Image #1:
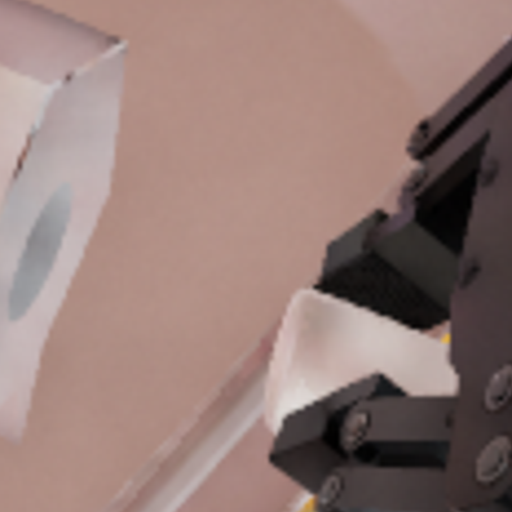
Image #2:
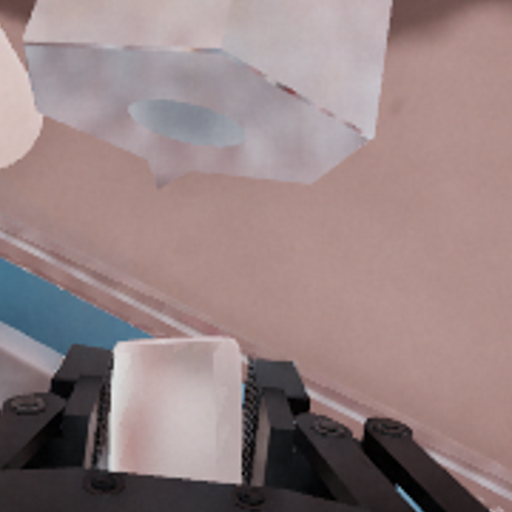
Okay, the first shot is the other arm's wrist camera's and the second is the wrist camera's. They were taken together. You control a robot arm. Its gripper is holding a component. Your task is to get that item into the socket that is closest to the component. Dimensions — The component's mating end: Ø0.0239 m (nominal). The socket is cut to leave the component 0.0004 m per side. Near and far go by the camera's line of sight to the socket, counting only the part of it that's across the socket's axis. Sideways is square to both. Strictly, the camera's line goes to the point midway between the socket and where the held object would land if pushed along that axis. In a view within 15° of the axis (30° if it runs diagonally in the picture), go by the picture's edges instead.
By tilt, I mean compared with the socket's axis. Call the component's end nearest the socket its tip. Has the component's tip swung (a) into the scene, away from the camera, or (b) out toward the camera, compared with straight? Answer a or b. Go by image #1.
b

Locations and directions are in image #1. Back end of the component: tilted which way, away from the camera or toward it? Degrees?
Away from the camera, 11°

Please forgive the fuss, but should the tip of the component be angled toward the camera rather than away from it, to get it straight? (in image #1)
No

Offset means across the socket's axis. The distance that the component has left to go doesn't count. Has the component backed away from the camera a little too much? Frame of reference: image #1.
Yes

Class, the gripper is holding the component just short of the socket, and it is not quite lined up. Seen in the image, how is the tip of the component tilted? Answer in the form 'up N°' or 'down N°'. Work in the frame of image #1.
down 10°

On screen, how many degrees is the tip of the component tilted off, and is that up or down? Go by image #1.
10°, down

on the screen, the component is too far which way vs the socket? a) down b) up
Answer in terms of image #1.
b

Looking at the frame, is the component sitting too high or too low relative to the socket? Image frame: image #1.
Too high
